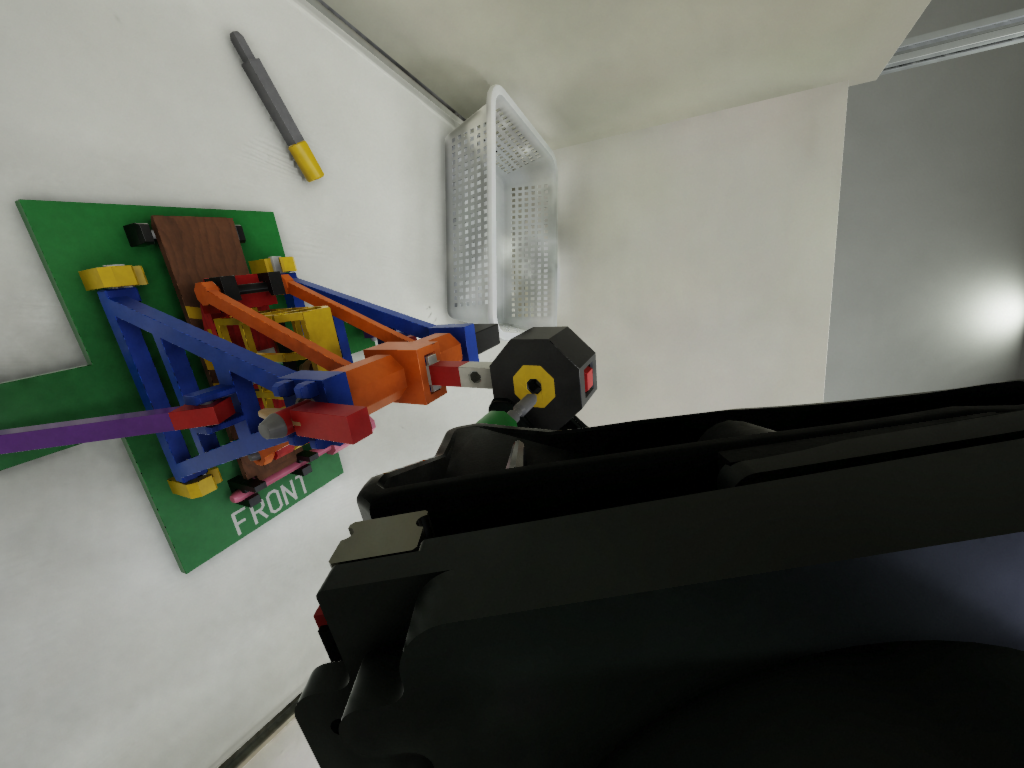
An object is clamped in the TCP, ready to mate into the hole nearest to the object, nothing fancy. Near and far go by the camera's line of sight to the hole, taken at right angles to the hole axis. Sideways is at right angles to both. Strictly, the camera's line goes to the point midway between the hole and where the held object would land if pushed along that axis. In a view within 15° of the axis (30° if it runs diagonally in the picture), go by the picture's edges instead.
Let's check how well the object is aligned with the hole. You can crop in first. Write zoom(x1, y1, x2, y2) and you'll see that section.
zoom(480, 330, 580, 430)
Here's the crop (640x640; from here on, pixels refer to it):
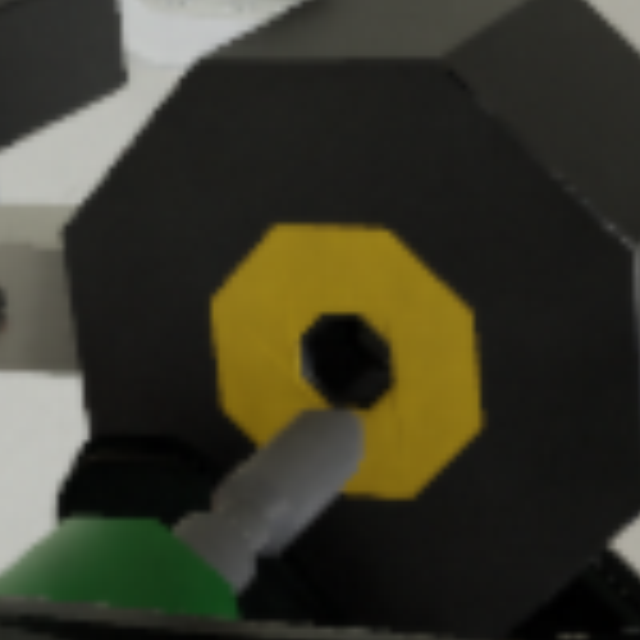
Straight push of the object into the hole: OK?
Not yet. Move the object 0.36 cm up in the image and 0.36 cm away from the camera. Then guide it straight in.
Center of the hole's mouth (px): x=344, y=362
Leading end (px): x=345, y=426
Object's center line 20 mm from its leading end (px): x=228, y=538
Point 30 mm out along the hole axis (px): x=168, y=517
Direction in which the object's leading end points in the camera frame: [0.43, -0.35, 0.83]
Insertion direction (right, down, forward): [0.44, -0.34, 0.83]
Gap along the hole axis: 1.15 cm
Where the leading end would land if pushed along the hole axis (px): x=405, y=370
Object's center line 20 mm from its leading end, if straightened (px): x=226, y=537
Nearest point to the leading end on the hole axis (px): x=282, y=417
